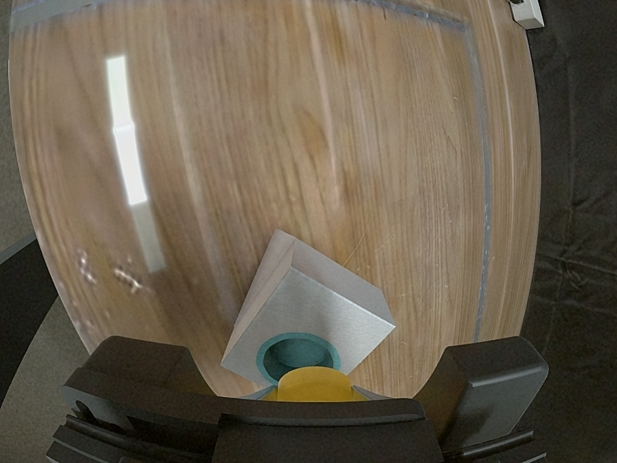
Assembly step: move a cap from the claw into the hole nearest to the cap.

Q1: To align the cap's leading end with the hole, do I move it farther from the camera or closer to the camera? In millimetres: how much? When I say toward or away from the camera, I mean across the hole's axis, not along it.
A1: Closer, 0.2 mm
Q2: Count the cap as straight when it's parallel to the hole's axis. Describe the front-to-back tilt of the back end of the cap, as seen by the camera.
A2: Leaning away from the camera
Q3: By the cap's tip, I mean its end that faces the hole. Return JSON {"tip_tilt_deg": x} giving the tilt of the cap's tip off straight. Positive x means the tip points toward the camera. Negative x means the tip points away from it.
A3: {"tip_tilt_deg": 7}
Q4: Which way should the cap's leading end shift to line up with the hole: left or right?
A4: Left
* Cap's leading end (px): (314, 388)
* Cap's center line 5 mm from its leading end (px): (314, 395)
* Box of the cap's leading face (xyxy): [278, 366, 351, 405]
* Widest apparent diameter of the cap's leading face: 73 px
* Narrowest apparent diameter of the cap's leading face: 40 px
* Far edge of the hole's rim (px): (297, 387)
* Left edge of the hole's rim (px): (263, 362)
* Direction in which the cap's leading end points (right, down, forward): [0.01, -0.43, 0.90]
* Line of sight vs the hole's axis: 44°
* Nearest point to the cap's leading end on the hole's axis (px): (296, 387)
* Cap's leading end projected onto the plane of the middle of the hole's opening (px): (314, 365)
